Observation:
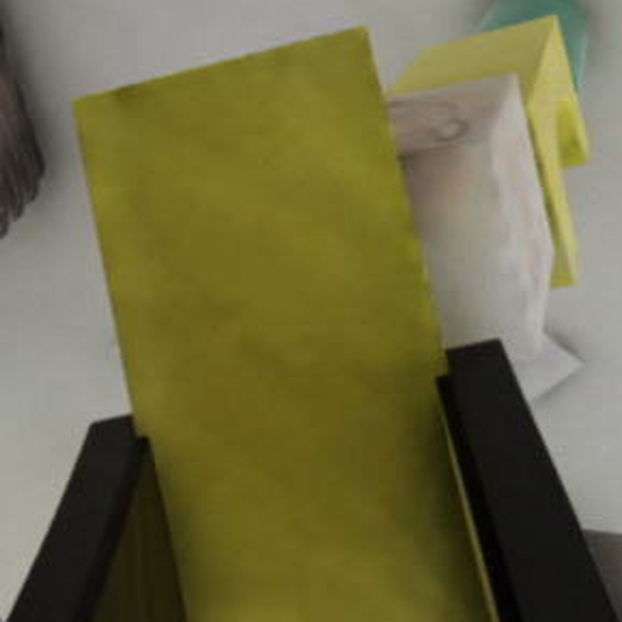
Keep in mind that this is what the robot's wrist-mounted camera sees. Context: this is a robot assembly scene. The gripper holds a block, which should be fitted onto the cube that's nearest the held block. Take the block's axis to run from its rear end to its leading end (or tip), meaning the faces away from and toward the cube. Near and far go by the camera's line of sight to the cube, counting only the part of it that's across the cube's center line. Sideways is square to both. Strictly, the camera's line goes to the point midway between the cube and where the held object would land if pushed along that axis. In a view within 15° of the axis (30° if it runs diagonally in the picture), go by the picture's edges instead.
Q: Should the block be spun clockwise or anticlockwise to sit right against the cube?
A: anticlockwise
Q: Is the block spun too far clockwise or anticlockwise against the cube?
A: clockwise
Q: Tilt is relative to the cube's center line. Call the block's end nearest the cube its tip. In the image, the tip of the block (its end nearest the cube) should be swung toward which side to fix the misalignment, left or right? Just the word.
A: right
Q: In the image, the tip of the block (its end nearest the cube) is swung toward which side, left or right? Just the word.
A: left
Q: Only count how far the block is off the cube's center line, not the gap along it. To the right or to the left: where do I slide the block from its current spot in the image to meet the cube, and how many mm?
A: To the right, 6 mm
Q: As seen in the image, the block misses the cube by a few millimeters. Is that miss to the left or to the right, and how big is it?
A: To the left, 6 mm
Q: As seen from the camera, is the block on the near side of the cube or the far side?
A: far
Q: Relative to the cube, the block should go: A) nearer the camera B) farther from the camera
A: A
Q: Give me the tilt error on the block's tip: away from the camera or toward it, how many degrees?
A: Away from the camera, 11°
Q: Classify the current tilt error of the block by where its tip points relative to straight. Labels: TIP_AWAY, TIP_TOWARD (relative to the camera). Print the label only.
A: TIP_AWAY
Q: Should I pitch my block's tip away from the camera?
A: No.
